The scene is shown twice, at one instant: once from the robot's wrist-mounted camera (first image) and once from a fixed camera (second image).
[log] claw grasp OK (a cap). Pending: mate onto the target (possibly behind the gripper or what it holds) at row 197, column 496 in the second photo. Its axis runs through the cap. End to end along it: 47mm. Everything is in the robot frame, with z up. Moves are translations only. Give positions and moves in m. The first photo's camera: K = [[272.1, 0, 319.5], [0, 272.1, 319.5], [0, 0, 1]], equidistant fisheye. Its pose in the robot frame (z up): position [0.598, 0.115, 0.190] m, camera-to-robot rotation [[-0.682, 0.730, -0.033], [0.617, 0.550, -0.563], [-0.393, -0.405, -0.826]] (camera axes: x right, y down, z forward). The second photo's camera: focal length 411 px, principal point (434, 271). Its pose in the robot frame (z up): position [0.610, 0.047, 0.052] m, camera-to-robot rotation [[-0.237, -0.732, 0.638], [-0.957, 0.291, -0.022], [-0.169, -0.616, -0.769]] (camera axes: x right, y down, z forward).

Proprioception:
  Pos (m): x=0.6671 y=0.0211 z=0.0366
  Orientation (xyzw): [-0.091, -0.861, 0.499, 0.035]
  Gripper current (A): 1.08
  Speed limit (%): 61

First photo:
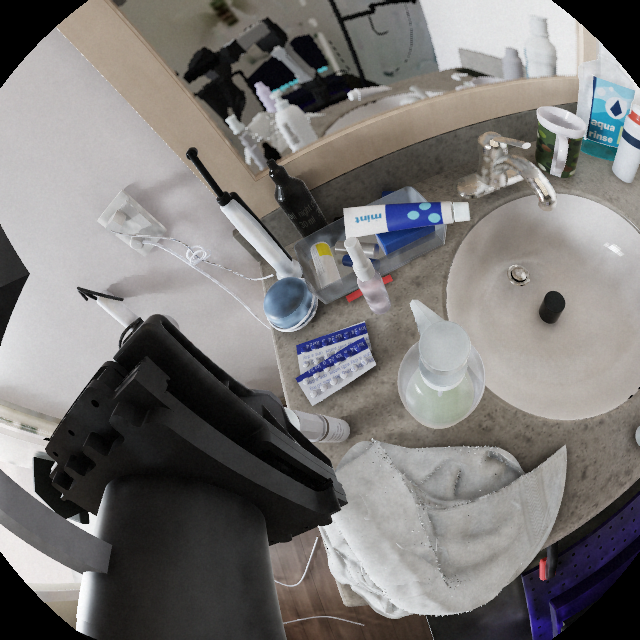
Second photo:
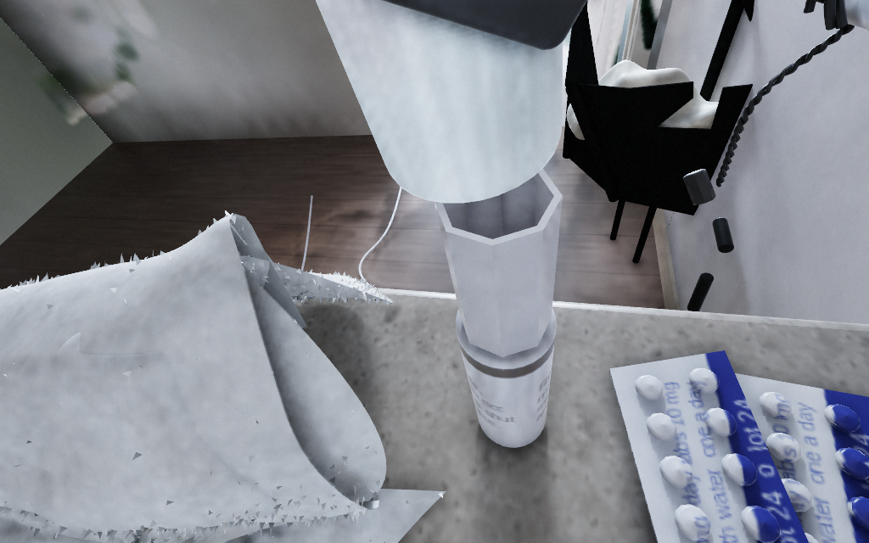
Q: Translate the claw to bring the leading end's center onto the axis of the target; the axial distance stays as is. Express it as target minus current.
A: x=-0.0009 y=-0.0034 z=0.0000
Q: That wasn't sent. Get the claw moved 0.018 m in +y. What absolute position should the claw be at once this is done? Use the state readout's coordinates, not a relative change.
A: x=0.6671 y=0.0391 z=0.0366
